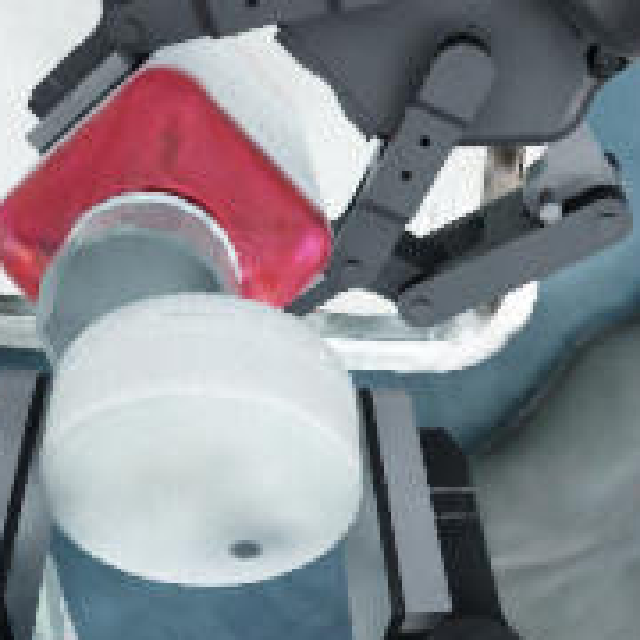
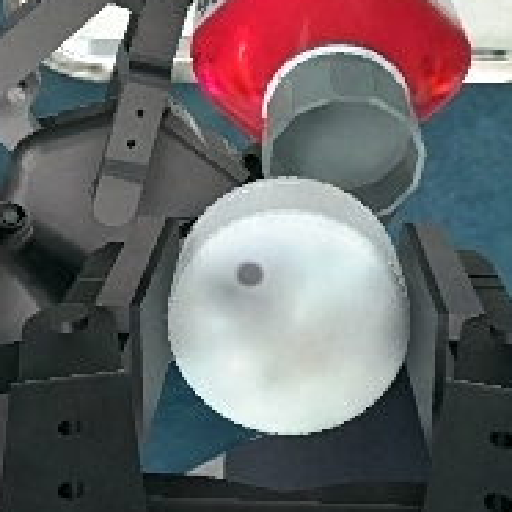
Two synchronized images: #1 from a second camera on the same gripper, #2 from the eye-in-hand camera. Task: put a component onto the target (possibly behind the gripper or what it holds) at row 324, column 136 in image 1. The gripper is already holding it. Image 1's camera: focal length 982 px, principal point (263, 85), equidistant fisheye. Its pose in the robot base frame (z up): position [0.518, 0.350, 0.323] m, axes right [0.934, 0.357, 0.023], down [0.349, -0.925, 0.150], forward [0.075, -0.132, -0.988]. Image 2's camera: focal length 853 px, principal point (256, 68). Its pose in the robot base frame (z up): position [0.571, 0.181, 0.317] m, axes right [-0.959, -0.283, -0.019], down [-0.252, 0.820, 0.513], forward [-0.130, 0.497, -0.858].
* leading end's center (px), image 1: (204, 402)
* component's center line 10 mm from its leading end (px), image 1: (201, 458)
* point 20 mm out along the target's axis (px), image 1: (123, 374)
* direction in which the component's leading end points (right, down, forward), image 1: [-0.01, -0.47, 0.88]
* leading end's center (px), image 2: (287, 281)
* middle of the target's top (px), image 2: (343, 163)
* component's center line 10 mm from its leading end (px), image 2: (288, 306)
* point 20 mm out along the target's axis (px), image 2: (350, 225)
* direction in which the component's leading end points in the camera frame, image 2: [0.03, -0.19, 0.98]
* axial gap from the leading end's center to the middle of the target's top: 32 mm
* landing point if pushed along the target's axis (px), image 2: (285, 172)
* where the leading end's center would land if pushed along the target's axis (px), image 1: (210, 315)
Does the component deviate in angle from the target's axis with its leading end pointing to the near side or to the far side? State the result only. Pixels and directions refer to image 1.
near side
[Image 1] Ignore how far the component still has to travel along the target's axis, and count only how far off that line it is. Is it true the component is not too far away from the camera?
Yes
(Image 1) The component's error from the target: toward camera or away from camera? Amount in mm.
Toward camera, 4 mm.
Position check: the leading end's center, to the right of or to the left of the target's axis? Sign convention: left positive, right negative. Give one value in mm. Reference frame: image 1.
-12
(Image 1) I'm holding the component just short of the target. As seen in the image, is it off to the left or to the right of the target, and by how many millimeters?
To the right, 12 mm
